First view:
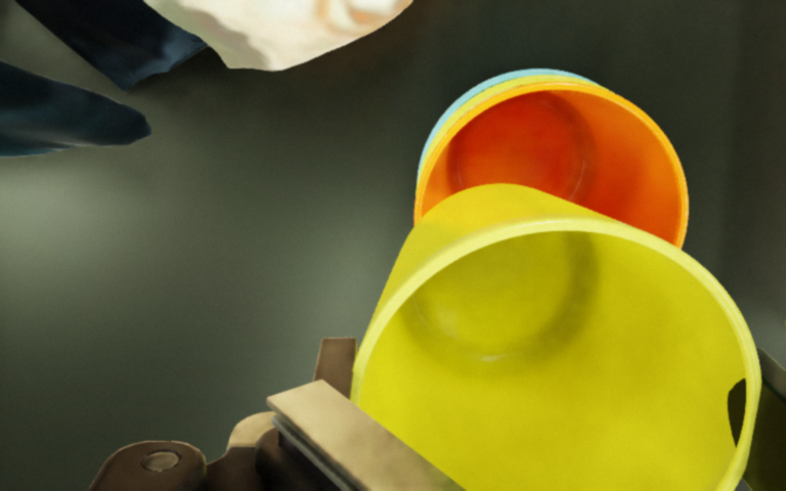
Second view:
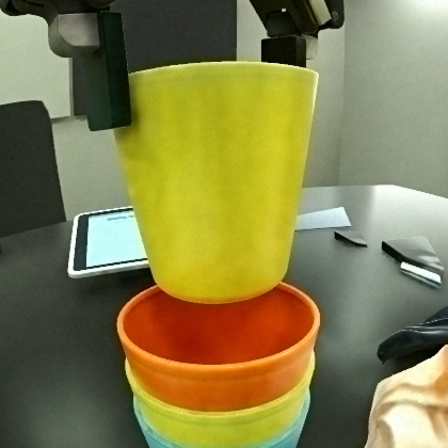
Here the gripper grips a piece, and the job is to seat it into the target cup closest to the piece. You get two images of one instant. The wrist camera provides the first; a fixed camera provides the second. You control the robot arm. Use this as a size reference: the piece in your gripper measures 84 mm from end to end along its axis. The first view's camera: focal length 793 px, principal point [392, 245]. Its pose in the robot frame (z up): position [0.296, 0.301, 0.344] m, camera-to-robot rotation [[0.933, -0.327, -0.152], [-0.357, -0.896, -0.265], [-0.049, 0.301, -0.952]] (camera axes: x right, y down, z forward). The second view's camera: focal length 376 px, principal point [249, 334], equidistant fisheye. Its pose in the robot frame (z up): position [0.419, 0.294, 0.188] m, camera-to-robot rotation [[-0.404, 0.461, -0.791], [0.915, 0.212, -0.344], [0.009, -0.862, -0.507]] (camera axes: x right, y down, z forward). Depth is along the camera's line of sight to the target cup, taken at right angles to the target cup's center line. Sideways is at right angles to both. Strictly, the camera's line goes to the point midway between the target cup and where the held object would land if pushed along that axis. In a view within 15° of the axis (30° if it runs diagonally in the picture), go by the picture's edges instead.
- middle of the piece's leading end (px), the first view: [494, 277]
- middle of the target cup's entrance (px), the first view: [549, 219]
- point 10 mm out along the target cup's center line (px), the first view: [555, 229]
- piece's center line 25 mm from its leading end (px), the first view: [507, 308]
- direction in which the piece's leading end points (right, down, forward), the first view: [-0.01, -0.28, 0.96]
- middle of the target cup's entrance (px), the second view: [218, 309]
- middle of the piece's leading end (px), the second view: [220, 277]
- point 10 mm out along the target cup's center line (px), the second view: [217, 285]
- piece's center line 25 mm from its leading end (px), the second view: [217, 221]
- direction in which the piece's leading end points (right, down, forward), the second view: [0.02, 0.83, 0.56]
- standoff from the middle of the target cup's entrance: 4.2 mm
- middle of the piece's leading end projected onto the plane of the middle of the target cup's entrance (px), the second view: [220, 286]
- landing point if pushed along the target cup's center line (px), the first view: [493, 272]

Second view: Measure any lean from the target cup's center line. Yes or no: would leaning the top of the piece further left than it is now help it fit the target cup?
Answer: no

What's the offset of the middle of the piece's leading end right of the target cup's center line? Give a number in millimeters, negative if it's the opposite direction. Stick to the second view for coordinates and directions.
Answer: +1.3

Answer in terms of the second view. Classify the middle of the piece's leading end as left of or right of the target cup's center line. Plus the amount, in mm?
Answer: 1.3 mm right

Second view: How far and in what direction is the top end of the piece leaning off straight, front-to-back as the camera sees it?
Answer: 3° toward the camera

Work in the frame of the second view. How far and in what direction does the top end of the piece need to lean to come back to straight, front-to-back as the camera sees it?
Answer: 3° away from the camera

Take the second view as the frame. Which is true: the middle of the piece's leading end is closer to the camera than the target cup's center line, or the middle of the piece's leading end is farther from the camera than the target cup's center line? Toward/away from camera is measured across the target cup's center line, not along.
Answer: farther

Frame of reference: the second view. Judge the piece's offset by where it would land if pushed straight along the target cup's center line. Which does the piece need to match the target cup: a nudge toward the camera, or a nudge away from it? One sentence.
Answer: It needs a nudge toward the camera.

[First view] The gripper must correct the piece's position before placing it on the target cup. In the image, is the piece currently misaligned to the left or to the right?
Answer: To the left

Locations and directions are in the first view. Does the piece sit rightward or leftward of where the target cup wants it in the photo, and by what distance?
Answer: Leftward, 20.2 mm
